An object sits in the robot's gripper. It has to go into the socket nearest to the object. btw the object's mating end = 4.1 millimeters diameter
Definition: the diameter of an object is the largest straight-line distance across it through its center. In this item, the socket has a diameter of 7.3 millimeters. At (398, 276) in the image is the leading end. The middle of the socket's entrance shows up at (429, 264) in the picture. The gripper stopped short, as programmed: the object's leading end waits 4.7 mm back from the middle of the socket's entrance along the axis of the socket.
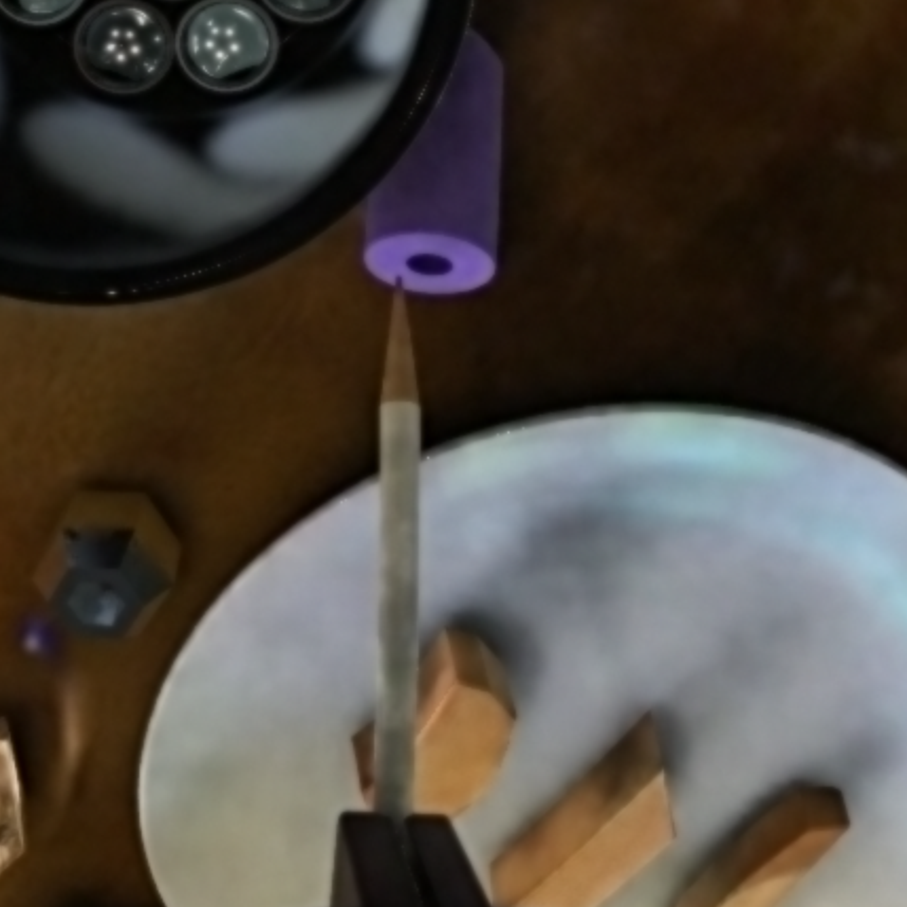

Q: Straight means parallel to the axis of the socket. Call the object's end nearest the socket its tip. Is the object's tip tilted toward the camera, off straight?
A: Yes.
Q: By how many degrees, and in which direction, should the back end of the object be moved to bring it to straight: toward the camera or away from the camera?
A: 3°, toward the camera
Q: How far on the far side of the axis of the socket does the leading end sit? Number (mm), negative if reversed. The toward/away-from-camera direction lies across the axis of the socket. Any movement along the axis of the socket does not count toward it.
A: -4
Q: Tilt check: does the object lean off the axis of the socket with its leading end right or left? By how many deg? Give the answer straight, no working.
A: 5° left
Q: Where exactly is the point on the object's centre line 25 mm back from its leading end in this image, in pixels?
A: (399, 433)
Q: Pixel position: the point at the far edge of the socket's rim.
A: (428, 275)
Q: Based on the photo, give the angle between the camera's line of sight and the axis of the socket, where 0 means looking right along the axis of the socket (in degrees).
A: 63
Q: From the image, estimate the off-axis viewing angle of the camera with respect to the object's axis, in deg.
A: 67
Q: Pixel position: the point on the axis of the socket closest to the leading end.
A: (427, 291)
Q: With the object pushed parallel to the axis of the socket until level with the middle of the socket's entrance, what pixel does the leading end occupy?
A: (401, 250)
